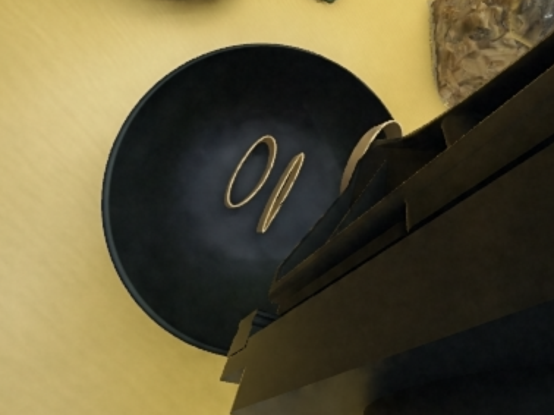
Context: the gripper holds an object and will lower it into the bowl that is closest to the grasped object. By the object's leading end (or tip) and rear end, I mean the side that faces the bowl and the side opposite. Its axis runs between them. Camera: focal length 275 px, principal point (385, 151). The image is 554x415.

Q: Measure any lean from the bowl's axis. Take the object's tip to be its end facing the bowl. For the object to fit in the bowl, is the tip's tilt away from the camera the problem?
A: Yes

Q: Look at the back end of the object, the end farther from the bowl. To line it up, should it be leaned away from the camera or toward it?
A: Away

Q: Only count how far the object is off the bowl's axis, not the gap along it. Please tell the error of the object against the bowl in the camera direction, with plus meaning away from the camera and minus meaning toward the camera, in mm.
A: +19.5 mm
